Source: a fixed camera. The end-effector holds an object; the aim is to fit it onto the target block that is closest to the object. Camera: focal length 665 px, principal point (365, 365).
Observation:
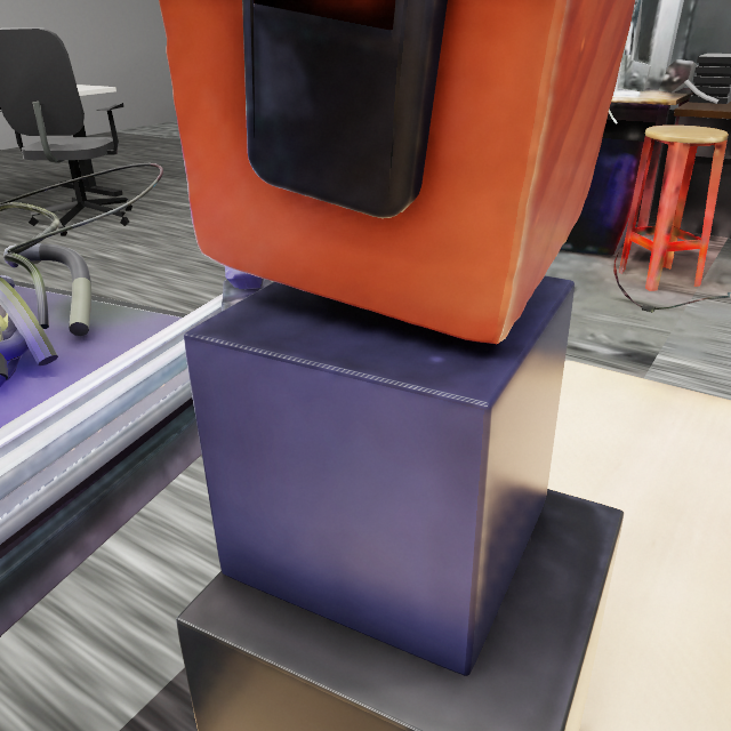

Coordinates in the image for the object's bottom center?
(405, 234)
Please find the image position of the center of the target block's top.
(394, 303)
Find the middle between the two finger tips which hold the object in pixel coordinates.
(412, 142)
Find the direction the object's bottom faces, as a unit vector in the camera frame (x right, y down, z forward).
[-0.02, 0.78, 0.62]
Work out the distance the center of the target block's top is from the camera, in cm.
11.1 cm
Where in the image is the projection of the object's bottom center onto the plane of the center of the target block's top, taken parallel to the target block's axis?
(404, 283)
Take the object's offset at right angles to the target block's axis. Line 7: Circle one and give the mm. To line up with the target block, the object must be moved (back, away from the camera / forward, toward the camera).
Forward, toward the camera, 9 mm
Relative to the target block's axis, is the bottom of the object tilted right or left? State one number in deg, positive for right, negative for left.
-3
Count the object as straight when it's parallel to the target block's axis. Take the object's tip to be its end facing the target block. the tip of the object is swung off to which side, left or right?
left
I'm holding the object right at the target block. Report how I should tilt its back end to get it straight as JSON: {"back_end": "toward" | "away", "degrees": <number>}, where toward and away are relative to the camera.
{"back_end": "away", "degrees": 11}
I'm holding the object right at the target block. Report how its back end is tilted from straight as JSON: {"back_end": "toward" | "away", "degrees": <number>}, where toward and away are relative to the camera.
{"back_end": "toward", "degrees": 11}
